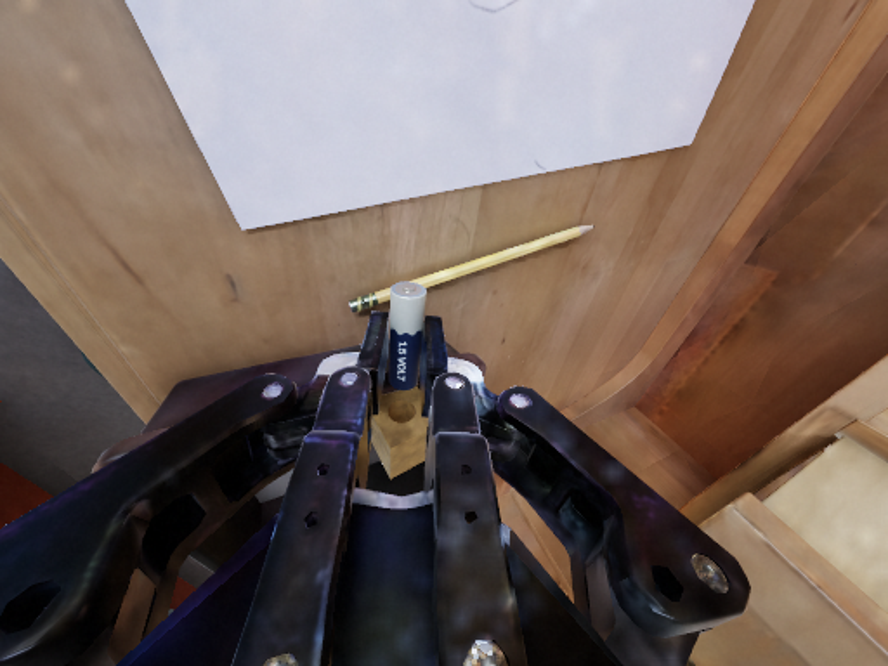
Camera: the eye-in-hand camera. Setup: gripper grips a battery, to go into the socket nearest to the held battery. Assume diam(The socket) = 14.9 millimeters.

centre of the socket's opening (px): [401, 411]
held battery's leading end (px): [403, 380]
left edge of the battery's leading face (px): [389, 379]
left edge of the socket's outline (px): [387, 411]
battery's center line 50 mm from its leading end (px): [408, 287]
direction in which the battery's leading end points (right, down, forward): [-0.11, 0.81, 0.57]
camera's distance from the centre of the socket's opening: 16.8 cm
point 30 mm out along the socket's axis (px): [403, 371]
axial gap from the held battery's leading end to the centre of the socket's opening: 25.7 mm
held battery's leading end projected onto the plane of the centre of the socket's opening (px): [402, 413]
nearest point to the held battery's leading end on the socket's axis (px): [403, 378]
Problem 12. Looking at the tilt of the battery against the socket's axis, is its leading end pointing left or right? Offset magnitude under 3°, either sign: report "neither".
neither
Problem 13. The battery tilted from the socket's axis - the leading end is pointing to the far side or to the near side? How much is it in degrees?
near side, 2°
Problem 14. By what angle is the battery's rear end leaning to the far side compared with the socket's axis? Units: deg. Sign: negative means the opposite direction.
+2
